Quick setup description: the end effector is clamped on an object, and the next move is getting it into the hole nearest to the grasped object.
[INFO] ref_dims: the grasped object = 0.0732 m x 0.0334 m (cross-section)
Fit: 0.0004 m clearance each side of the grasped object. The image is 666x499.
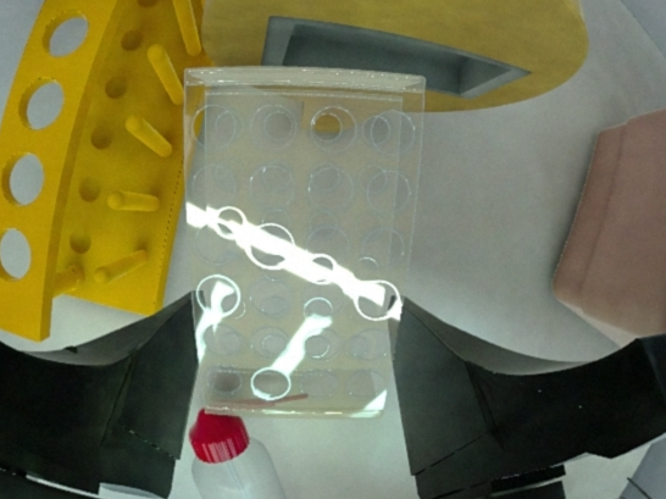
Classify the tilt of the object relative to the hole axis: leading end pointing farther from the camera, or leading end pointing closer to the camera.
Closer

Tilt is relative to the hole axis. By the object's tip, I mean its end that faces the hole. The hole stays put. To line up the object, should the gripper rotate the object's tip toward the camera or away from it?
Rotate the tip 14° away from the camera.

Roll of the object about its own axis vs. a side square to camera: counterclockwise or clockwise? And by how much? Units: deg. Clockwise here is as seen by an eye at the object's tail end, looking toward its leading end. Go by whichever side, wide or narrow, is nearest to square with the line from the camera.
0 degrees

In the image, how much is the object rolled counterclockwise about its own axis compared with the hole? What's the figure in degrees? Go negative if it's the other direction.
9

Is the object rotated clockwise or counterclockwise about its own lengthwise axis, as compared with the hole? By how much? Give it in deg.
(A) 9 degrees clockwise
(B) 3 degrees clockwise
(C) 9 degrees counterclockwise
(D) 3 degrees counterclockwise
C

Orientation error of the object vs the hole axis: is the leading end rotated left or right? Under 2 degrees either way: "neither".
neither

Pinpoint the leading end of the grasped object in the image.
(304, 73)

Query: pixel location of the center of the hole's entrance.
(395, 62)

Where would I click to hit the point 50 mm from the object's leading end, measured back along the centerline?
(300, 216)

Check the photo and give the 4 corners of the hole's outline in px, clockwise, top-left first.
(294, 23), (512, 69), (460, 94), (280, 66)

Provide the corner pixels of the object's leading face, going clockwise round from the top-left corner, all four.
(183, 68), (426, 76), (399, 84), (209, 78)

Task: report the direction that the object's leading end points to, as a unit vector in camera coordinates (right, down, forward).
[0.03, -0.95, -0.31]

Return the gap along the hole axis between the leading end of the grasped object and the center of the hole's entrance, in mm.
5.9 mm

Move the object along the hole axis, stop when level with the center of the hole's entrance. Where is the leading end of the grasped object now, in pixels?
(305, 57)

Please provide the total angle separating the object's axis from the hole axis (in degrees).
14 degrees
